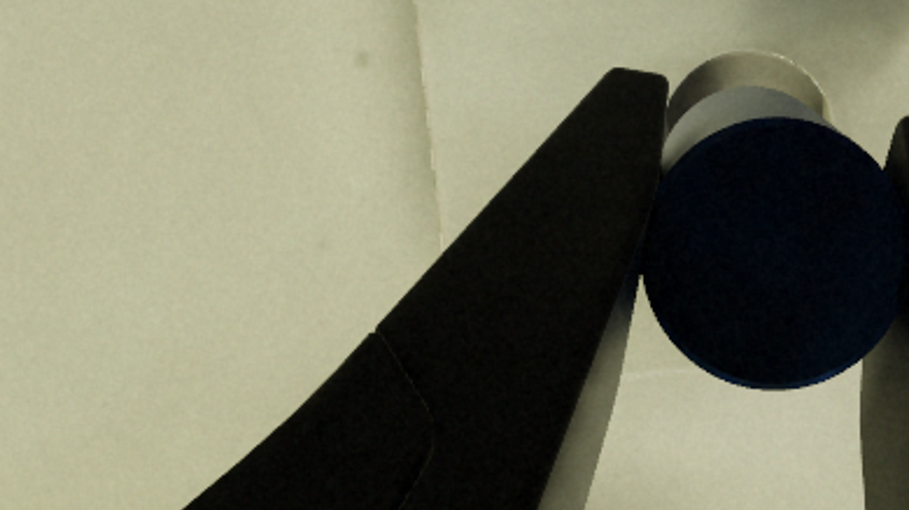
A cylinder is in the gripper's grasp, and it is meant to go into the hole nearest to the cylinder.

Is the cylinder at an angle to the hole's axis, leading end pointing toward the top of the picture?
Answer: No
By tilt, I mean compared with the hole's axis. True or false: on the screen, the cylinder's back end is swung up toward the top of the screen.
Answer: True
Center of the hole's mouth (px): (748, 135)
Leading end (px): (749, 177)
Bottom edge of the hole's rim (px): (748, 219)
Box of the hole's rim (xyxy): [662, 51, 832, 218]
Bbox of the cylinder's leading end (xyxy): [658, 86, 840, 269]
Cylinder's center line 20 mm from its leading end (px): (758, 201)
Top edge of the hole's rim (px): (747, 50)
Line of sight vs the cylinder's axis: 5.6°
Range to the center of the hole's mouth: 16.8 cm
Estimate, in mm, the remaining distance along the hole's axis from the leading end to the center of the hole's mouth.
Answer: Unclear from nearly end-on: roughly 4 to 22 mm. A side view would settle it.
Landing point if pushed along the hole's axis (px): (744, 133)
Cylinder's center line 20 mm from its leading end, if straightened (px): (757, 242)
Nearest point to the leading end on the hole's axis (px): (753, 179)
